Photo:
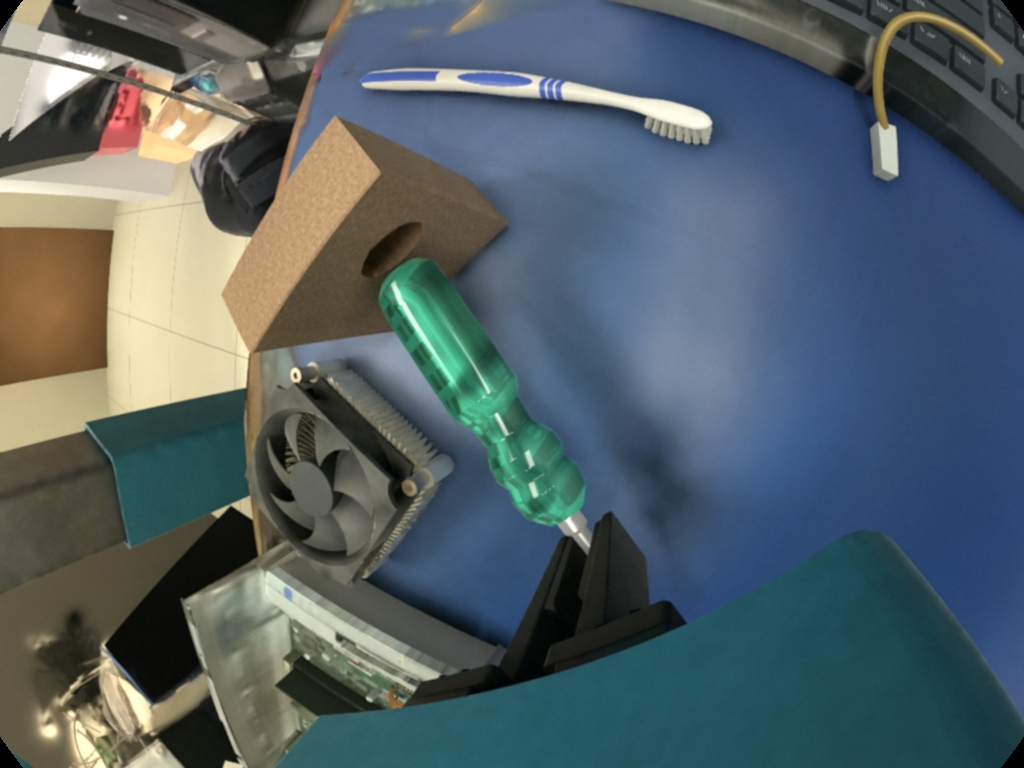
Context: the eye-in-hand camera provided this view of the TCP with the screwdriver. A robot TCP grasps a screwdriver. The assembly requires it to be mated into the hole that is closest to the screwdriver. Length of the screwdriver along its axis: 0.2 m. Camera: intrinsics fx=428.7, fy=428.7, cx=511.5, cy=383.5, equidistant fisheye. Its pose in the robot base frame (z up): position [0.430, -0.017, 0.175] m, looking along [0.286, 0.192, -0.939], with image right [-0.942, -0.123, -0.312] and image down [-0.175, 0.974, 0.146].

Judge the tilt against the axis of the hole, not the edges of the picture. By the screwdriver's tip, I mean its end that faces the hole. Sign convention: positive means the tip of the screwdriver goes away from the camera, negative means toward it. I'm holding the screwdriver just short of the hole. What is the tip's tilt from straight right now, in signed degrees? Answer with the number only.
-3.7
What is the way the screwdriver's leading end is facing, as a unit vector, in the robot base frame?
[0.70, -0.72, 0.05]
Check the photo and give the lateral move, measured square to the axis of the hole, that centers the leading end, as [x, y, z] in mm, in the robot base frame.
[-4.1, -4.3, 7.4]
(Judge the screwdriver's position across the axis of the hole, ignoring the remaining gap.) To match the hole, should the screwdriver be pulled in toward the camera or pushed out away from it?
Pulled in
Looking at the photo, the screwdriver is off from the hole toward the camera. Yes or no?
No
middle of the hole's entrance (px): (392, 250)
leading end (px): (400, 274)
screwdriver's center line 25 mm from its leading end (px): (441, 333)
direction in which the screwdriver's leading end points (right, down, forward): [-0.58, -0.81, 0.01]
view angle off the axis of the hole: 61.8 deg
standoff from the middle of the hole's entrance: 4.7 mm
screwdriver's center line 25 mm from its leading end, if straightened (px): (441, 331)
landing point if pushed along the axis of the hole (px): (392, 264)
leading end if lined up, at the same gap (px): (399, 260)
